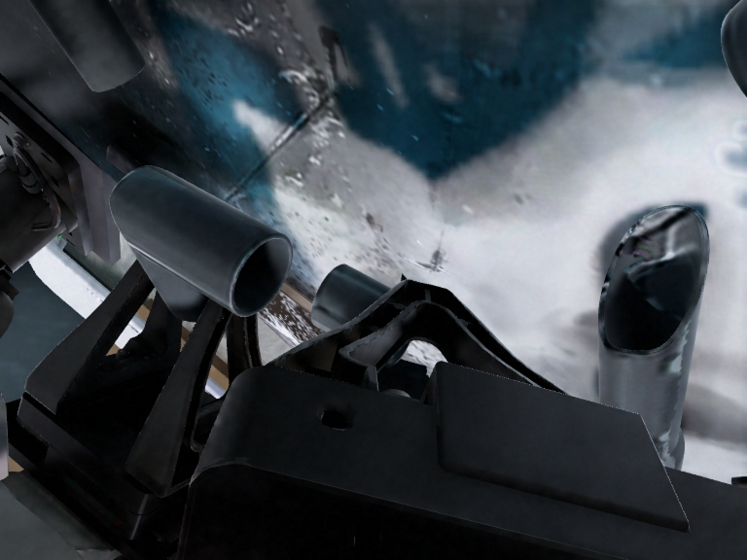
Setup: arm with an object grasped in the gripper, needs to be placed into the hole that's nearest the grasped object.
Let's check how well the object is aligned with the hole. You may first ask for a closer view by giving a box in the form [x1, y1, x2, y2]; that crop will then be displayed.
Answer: [190, 190, 380, 380]
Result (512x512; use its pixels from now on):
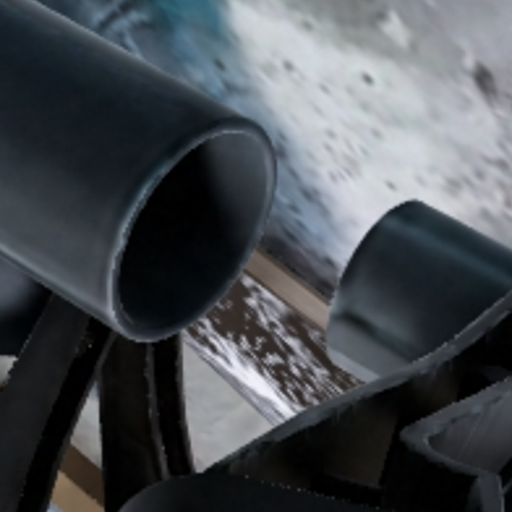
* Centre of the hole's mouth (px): [198, 232]
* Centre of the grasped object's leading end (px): [375, 280]
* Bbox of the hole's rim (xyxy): [120, 133, 269, 327]
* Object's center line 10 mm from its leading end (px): [454, 324]
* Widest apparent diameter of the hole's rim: 219 px
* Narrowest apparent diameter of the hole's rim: 110 px
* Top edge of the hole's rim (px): [254, 138]
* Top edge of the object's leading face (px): [421, 200]
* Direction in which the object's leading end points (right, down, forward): [-0.83, -0.44, 0.35]
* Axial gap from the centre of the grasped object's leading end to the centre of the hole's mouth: 23.6 mm
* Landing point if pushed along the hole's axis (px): [202, 181]
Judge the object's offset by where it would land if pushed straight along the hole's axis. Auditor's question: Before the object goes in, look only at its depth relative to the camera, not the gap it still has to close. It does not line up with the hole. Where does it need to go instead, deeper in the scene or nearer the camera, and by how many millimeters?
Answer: Deeper in the scene, 4.9 mm
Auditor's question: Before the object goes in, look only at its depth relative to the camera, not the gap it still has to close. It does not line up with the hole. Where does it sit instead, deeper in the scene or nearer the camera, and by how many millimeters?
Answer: Nearer the camera, 4.9 mm
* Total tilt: 1 deg
